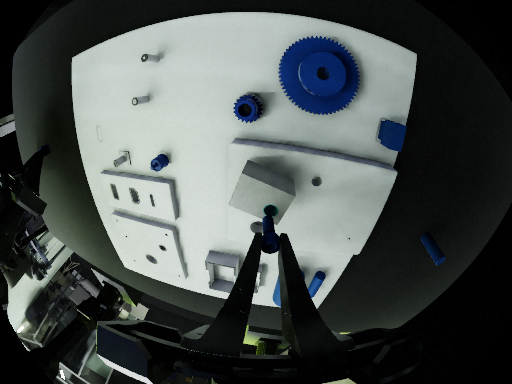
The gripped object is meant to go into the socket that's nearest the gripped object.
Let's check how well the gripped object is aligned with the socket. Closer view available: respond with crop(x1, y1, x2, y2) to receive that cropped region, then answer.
crop(220, 200, 320, 300)
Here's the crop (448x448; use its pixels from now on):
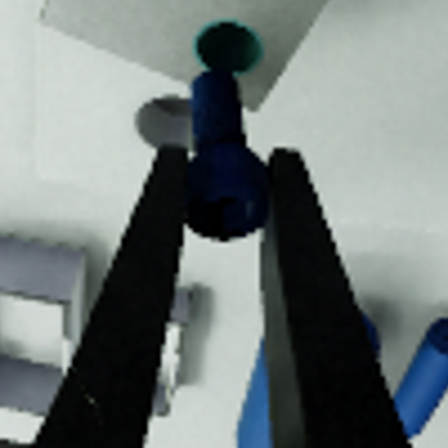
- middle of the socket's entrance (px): [227, 48]
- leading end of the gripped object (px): [214, 86]
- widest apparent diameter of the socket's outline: 63 px
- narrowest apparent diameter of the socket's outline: 51 px
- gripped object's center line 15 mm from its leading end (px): [220, 148]
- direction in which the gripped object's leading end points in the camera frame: [-0.02, -0.52, 0.85]
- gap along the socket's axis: 5 mm
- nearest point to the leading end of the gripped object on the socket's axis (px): [225, 66]
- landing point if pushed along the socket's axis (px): [216, 68]
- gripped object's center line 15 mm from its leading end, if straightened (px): [206, 146]
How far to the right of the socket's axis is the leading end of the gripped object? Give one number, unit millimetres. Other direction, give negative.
-2
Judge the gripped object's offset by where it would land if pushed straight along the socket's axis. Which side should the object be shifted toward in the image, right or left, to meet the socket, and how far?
Right, 2 mm
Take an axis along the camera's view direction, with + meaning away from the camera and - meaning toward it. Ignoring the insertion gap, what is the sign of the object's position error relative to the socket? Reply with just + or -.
+
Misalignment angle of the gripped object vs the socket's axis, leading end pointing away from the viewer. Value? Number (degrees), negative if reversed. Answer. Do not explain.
-1
